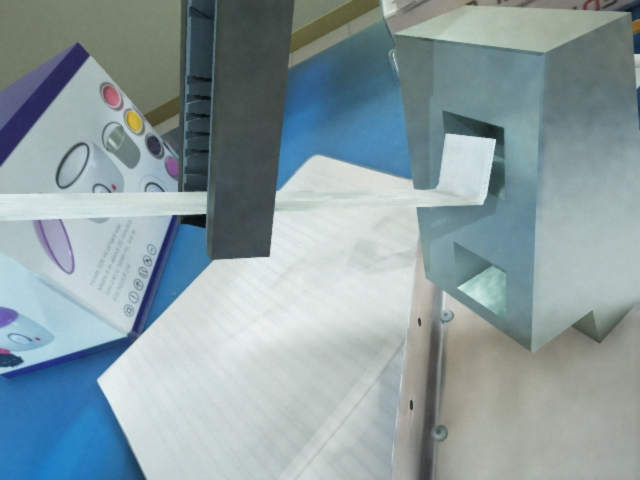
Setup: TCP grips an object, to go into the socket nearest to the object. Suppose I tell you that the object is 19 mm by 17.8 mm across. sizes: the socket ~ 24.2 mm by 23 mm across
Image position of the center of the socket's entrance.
[472, 154]
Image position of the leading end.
[465, 167]
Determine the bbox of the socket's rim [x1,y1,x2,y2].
[442, 110, 504, 200]
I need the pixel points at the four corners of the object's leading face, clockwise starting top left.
[447, 133], [496, 139], [485, 204], [439, 192]
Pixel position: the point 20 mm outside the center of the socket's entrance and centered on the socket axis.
[421, 181]
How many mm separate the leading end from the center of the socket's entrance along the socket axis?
7.5 mm
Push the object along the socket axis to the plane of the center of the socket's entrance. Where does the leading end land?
[484, 157]
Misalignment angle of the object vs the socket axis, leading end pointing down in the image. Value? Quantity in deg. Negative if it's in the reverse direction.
+21
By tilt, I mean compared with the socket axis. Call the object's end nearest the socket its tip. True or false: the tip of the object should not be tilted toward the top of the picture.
False
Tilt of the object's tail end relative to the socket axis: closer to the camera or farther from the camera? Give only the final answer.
closer
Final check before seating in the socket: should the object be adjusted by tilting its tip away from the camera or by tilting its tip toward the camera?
It should be adjusted by tilting its tip 12° toward the camera.
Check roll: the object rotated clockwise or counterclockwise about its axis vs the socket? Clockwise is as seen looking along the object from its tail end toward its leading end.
counterclockwise
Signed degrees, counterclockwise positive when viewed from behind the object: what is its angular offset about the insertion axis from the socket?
+9
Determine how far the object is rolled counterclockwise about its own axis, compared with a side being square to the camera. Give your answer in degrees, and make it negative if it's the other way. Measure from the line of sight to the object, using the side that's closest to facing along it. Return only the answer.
-7
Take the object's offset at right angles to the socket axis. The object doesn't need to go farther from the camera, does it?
Yes, it does.
